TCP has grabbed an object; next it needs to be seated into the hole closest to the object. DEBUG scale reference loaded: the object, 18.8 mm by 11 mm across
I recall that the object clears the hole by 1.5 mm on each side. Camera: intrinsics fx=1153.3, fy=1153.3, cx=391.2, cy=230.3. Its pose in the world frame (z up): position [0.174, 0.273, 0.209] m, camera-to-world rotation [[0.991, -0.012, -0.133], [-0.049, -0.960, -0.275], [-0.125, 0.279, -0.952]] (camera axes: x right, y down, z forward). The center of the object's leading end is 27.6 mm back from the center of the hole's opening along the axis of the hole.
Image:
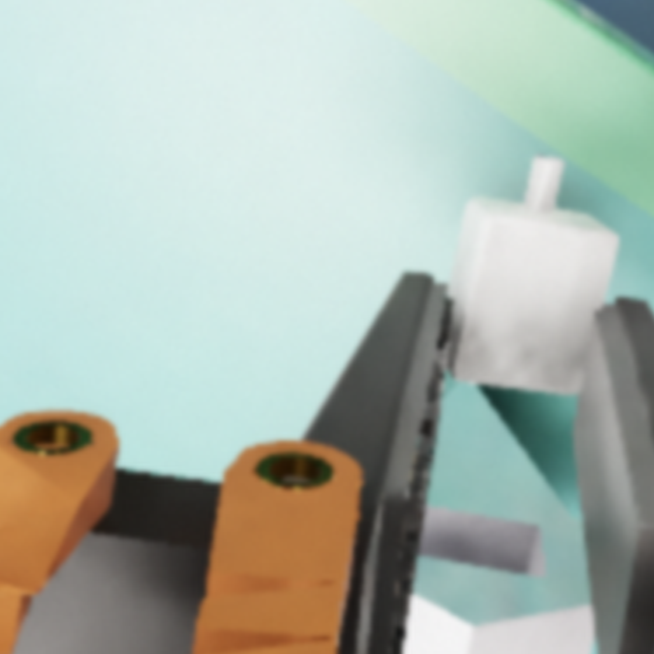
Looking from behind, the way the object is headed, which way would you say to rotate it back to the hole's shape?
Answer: Clockwise.
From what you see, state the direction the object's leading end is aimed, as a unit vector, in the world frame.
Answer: [-0.24, -0.97, 0.09]
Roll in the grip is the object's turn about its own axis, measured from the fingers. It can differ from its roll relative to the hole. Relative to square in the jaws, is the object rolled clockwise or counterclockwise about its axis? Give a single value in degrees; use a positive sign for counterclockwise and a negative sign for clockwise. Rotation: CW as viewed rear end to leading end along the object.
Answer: 16
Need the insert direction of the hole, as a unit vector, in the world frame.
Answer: [-0.22, -0.98, 0.00]
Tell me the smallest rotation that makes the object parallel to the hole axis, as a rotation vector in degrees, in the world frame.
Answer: [5, -1, 1]
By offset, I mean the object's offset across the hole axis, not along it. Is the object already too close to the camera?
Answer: Yes
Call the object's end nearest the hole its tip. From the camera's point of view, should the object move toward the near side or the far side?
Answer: Toward the far side.
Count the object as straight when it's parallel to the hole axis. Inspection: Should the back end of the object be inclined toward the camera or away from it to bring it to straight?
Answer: The back end should be inclined 5° toward the camera.
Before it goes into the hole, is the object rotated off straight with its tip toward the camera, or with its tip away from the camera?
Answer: It's rotated with its tip toward the camera.
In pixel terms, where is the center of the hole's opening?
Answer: [470, 538]
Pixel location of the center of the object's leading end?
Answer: [505, 375]
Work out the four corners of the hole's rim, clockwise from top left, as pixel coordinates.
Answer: [400, 500], [540, 525], [547, 579], [395, 551]
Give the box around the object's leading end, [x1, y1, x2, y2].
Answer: [431, 352, 582, 399]
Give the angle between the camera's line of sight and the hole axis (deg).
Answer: 59°
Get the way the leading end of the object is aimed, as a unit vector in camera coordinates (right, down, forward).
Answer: [-0.20, 0.96, 0.22]
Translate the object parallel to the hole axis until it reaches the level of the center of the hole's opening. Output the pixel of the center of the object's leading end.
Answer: [466, 548]
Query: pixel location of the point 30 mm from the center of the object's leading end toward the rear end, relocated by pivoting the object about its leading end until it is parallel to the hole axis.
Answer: [552, 166]
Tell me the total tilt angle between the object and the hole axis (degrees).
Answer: 5°
